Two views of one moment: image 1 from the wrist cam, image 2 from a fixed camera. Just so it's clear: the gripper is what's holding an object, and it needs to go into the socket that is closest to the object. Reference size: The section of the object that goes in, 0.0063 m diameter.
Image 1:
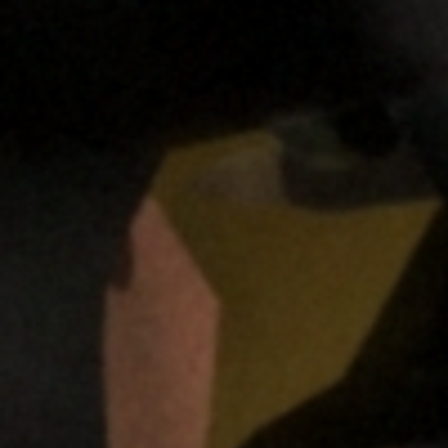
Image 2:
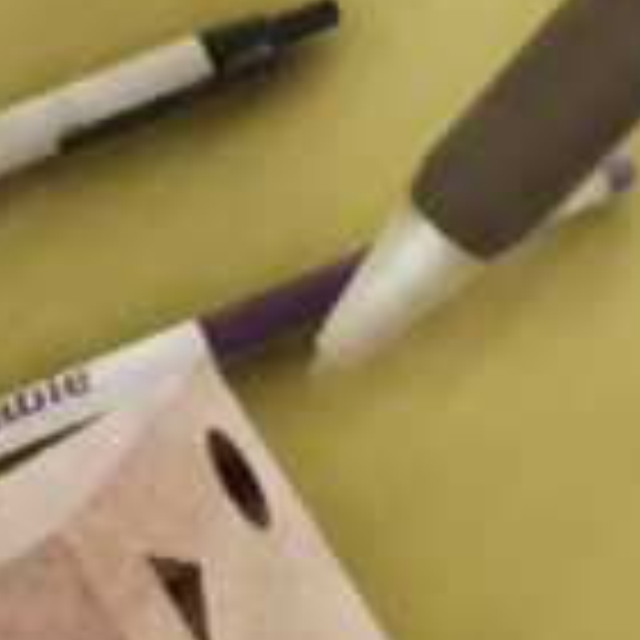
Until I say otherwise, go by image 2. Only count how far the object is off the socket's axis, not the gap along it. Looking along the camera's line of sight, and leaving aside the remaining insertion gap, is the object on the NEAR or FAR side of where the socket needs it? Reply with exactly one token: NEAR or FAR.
FAR

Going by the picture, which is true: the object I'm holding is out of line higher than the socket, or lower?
higher

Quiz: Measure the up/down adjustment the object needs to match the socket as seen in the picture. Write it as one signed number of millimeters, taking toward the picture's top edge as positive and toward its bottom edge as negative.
-4 mm

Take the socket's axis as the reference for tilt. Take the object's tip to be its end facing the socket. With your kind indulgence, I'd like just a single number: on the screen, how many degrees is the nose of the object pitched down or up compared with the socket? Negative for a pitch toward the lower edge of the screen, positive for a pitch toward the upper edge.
-15°

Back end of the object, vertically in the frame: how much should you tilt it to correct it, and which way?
15°, down

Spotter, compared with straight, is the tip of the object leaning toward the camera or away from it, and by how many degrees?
Away from the camera, 19°
